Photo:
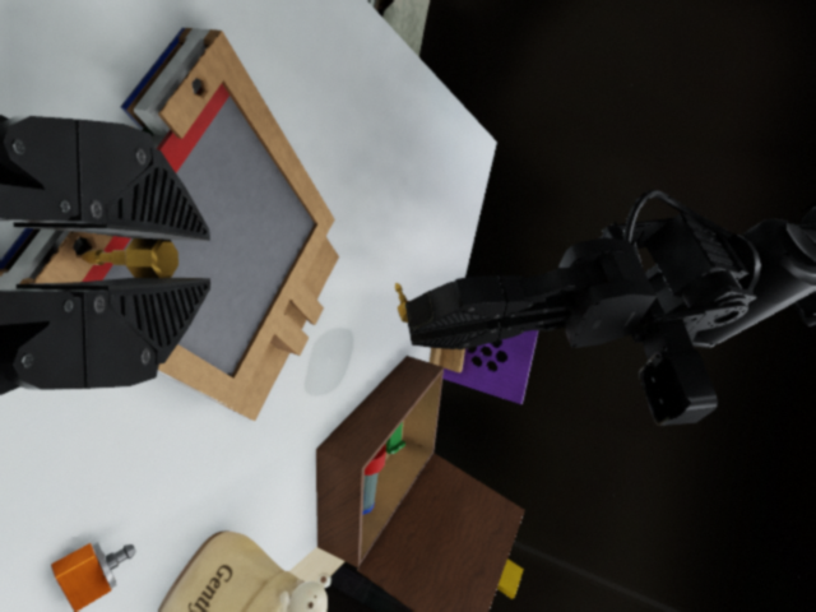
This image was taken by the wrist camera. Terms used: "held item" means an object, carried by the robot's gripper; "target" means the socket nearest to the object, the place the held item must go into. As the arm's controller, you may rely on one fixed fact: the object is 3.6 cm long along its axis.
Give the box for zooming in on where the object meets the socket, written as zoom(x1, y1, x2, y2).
zoom(30, 190, 170, 330)
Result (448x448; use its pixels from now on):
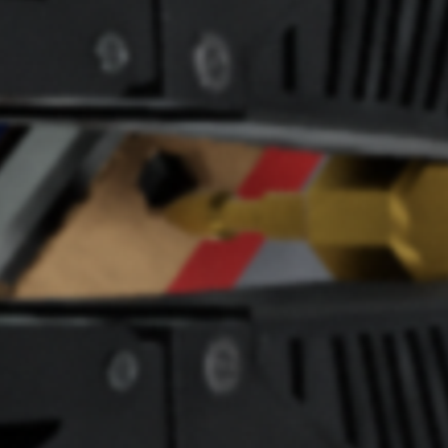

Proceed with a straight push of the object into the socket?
No. Tilt the object's tail end 14 deg toward the bottom of the picture and 10 deg to the near side, pivoting on its leading end. Move the object 3.8 mm toward the top of the picture and 0.7 mm to the far side. Then slide it straight in.
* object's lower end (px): (170, 214)
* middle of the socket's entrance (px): (173, 182)
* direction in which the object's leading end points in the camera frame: [-0.98, -0.03, 0.17]
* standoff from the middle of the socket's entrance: 2.4 mm
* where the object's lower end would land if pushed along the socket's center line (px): (157, 210)
